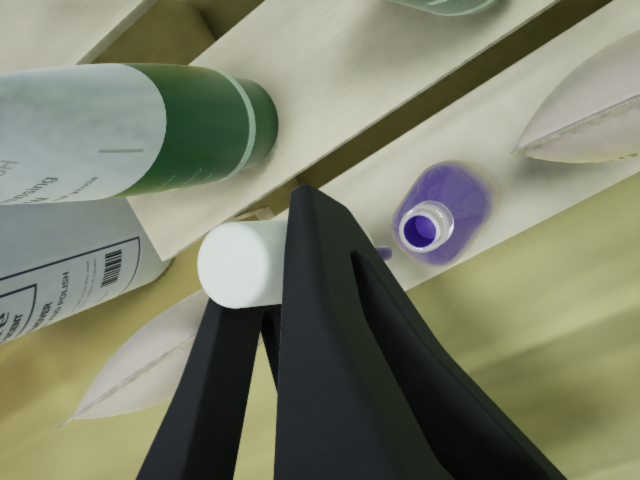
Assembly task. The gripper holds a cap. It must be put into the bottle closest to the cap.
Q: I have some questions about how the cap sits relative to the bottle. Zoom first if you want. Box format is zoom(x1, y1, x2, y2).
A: zoom(340, 180, 450, 290)
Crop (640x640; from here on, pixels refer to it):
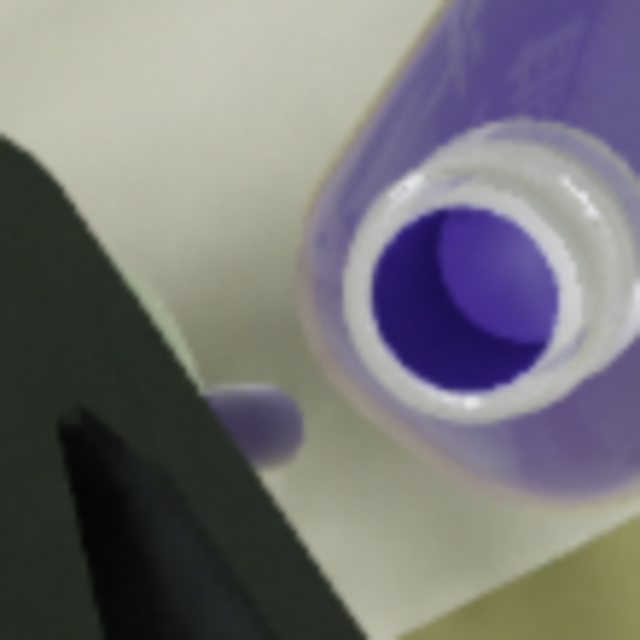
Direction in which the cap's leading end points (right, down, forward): [0.46, -0.01, 0.89]
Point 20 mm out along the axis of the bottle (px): (345, 387)
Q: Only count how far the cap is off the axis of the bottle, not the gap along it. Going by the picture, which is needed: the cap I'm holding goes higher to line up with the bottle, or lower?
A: higher
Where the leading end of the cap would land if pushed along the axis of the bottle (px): (383, 348)
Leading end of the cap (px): (274, 428)
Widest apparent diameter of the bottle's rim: 191 px
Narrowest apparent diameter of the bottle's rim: 181 px
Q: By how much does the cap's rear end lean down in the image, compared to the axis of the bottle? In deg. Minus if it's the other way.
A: -10
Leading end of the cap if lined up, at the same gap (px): (361, 376)
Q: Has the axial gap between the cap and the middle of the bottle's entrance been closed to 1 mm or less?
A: No
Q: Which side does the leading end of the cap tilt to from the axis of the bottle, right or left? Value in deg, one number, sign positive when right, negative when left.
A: 5
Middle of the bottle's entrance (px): (463, 300)
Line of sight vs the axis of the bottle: 18°
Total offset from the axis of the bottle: 5 mm
